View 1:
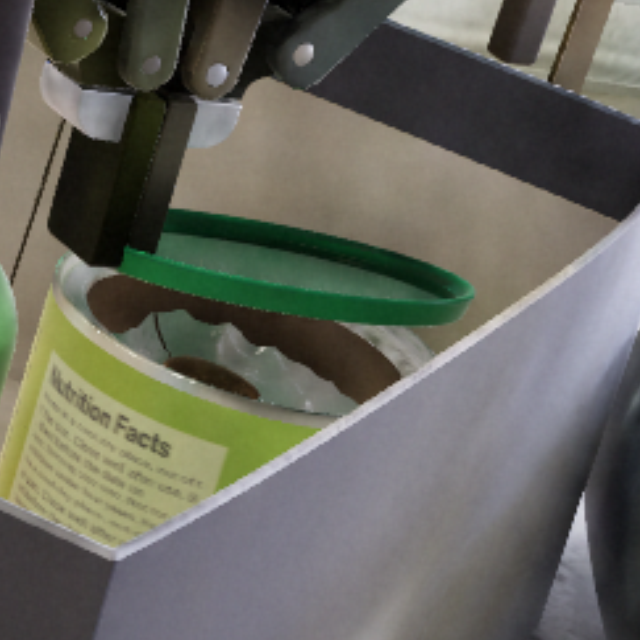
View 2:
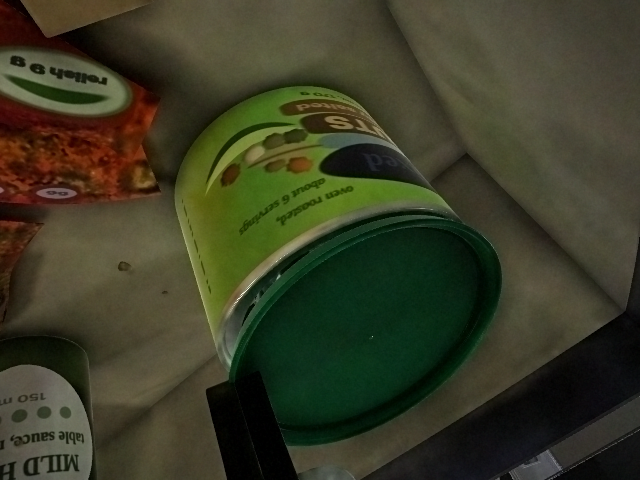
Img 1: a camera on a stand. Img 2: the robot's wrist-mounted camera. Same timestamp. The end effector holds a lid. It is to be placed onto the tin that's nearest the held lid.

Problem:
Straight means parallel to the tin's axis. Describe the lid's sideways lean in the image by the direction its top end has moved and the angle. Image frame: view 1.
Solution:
Left, 7°
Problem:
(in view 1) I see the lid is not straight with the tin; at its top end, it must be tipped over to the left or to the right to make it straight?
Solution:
It must be tipped to the right.
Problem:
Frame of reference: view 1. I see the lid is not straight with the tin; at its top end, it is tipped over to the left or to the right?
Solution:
It is tipped to the left.
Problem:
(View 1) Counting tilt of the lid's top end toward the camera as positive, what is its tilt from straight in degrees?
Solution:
-10°
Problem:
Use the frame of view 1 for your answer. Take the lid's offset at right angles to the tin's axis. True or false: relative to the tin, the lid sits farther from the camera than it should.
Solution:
True
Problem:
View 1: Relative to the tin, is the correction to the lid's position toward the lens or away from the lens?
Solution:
Toward the lens
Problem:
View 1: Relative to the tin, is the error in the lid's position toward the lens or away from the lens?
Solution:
Away from the lens
